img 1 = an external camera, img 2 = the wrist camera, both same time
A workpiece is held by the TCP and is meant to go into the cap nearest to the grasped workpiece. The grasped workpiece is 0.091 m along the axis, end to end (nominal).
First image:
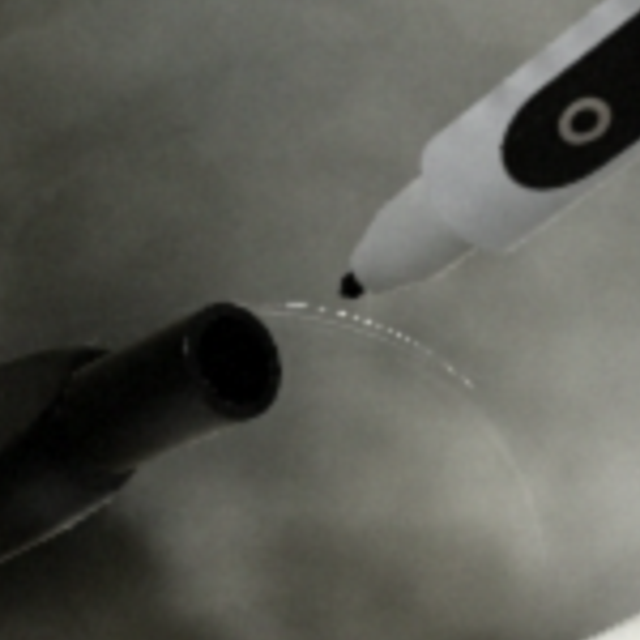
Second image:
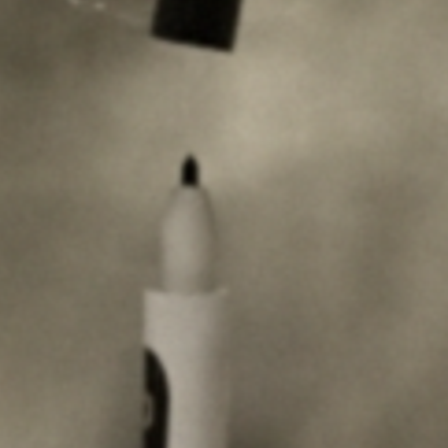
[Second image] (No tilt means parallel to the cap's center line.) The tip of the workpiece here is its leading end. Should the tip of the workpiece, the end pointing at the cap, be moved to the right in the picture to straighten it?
Yes

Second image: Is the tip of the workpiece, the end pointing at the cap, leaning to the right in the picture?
No

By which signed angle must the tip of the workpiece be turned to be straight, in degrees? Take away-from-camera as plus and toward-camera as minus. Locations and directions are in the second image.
-4°

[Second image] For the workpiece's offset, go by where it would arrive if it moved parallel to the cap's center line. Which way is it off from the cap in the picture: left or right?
Right

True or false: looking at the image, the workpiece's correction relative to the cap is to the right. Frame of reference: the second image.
False
